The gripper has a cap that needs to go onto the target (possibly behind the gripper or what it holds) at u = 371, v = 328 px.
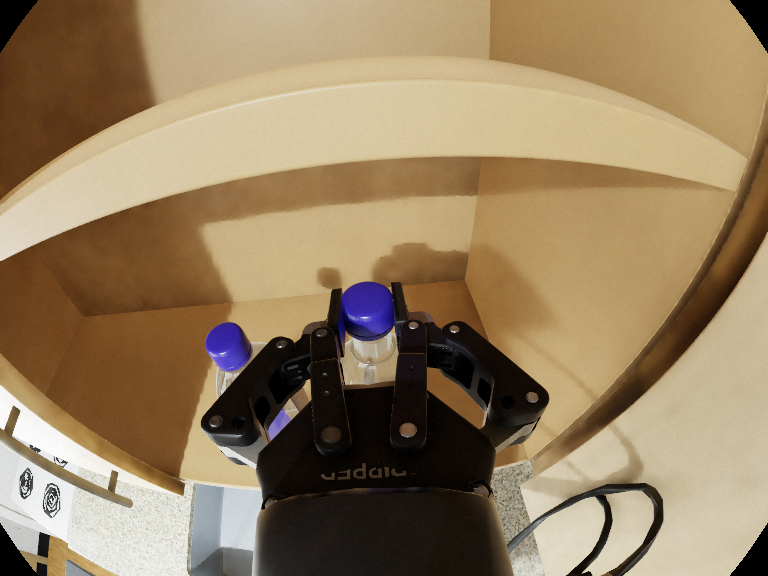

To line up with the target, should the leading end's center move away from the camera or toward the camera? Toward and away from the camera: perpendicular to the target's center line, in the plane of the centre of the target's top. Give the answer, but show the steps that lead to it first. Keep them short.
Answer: Leading end at [369, 320], target at [371, 328]
Gap along the axis ≈ 13.0 mm
Pushed straight on, it lands at [370, 334]
Its miss has a component of 5.6 px toward the camera
Scale that way ≈ 1.24 px/mm
Offset = 5.6 / 1.24 = 4.5 mm
So: away
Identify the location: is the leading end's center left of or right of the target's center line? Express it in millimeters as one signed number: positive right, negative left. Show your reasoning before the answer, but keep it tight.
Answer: Leading end at [369, 320], target at [371, 328]
Gap along the axis ≈ 13.0 mm
Pushed straight on, it lands at [370, 334]
Its miss has a component of 1.0 px left
Scale that way ≈ 1.59 px/mm
Offset = 1.0 / 1.59 = 0.6 mm
So: -0.6
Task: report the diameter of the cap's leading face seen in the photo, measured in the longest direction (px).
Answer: 52 px
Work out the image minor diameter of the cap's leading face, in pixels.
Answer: 39 px
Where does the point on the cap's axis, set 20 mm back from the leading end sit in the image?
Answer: [366, 296]
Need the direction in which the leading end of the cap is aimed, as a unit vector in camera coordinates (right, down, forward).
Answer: [0.05, 0.73, 0.68]
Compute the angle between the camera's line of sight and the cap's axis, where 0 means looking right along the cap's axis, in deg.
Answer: 41°
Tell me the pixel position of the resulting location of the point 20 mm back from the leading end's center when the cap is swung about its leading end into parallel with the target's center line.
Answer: [366, 297]
